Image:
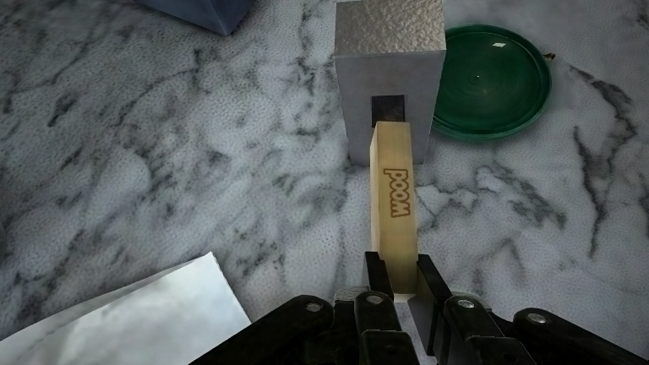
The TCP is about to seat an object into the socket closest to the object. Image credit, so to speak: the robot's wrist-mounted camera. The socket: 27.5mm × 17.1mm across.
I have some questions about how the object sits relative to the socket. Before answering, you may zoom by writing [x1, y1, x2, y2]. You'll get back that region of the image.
[230, 30, 540, 340]
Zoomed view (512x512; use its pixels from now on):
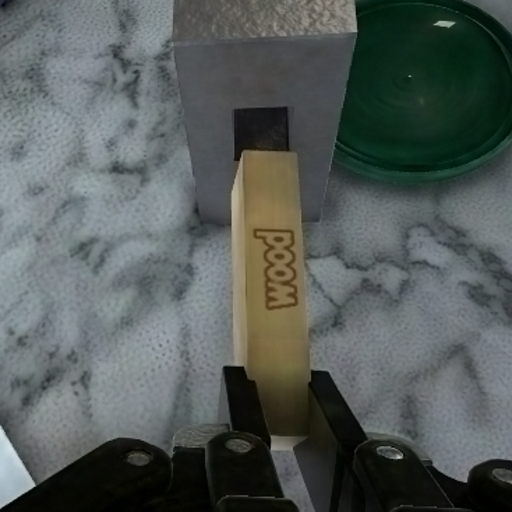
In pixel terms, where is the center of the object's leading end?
[262, 173]
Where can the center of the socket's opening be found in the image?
[262, 135]
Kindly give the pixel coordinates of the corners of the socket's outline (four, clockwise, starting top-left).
[231, 108], [294, 106], [289, 159], [233, 161]
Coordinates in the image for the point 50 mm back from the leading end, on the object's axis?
[268, 344]
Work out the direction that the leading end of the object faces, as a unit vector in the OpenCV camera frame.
[0.03, -0.92, 0.40]
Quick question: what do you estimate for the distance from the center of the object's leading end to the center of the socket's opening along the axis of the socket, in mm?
12.3 mm
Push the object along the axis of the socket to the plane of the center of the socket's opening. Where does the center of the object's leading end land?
[261, 137]
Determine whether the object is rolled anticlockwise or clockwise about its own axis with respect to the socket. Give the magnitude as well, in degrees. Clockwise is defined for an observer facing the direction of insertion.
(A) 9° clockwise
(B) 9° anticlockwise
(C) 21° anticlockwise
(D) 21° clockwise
A
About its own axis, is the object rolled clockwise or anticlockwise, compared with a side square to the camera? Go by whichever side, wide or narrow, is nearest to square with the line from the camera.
clockwise
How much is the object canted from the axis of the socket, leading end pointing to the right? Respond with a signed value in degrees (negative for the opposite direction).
-1
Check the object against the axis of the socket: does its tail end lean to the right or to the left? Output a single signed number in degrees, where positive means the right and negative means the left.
1
